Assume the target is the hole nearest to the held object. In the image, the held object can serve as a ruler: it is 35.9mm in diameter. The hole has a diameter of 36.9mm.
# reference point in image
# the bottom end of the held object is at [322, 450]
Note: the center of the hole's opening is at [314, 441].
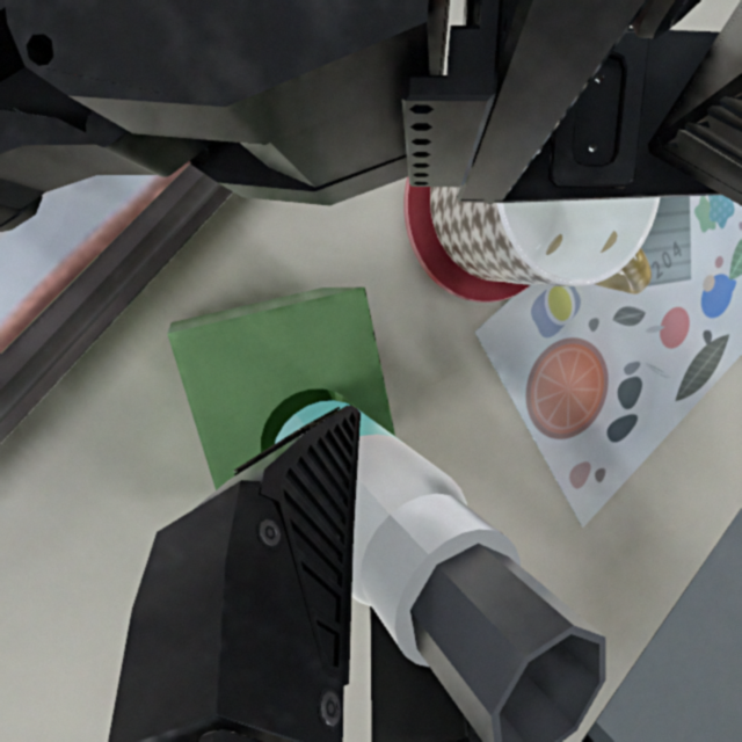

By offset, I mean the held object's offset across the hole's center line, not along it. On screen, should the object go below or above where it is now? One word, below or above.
above
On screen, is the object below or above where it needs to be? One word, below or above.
below
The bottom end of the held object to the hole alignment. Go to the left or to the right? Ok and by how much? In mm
1.4 mm left
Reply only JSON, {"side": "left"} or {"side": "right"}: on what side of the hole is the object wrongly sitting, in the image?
{"side": "right"}
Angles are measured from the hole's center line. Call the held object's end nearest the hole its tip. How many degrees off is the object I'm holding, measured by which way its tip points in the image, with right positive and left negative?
-5°
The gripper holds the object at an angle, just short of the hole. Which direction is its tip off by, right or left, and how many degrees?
Left, 5 degrees
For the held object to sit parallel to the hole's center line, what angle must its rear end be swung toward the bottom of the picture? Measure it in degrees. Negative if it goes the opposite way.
-5
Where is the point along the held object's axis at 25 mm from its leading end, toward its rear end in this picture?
[352, 481]
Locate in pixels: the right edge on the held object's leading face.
[369, 442]
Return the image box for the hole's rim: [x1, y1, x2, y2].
[260, 388, 364, 492]
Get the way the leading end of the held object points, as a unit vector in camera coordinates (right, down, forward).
[-0.44, -0.23, 0.87]
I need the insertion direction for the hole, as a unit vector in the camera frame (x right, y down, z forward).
[-0.36, -0.16, 0.92]
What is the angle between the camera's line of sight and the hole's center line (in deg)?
22
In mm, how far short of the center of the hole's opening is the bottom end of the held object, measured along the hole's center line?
5.5 mm
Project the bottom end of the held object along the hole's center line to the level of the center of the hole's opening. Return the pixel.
[318, 445]
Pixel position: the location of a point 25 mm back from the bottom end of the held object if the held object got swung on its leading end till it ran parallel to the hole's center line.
[345, 476]
